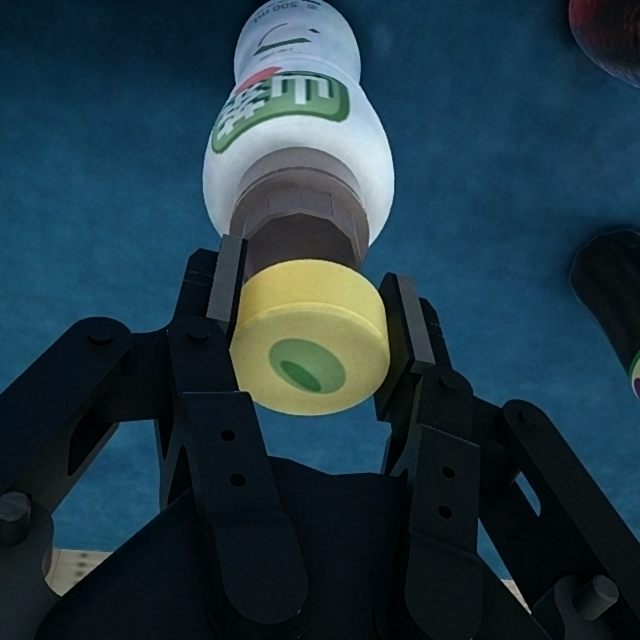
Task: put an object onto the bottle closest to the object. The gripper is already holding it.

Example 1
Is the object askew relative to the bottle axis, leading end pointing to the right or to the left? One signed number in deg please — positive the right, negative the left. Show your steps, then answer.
Leading end at (308, 316)
10 mm back along its center line: (308, 343)
If it were straight, that would be at (309, 339)
The difference has a component of 1.2 px to the left
At about 3.97 px/mm, that's 1.2 / 3.97 = 0.3 mm
Its rear end leans asin(0.3 / 10) = 2° that way, so its leading end points to the right
Answer: 2
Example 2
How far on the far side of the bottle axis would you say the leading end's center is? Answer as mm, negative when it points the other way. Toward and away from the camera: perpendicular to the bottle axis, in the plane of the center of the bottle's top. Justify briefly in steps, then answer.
Leading end at (308, 316), bottle at (299, 264)
Gap along the axis ≈ 16.7 mm
Pushed straight on, it lands at (307, 282)
Its miss has a component of 18.3 px further from the camera
Scale that way ≈ 3.02 px/mm
Offset = 18.3 / 3.02 = 6.1 mm
Answer: 6.1
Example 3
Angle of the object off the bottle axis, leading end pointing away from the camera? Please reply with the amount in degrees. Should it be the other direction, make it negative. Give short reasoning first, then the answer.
If it were straight, the object would be seen about 36° from end-on
It's seen about 44° from end-on
Its rear end leans 44 - 36 = 8° further from the camera, so its leading end points nearer to the camera
Answer: -8
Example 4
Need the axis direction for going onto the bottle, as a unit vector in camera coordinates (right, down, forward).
[-0.03, -0.59, 0.81]
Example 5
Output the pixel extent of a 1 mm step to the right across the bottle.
3.6
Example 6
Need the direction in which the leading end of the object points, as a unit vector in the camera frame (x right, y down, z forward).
[0.00, -0.69, 0.72]
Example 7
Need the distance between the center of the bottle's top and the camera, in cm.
18.2 cm
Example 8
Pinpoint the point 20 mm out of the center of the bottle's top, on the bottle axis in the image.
(300, 305)
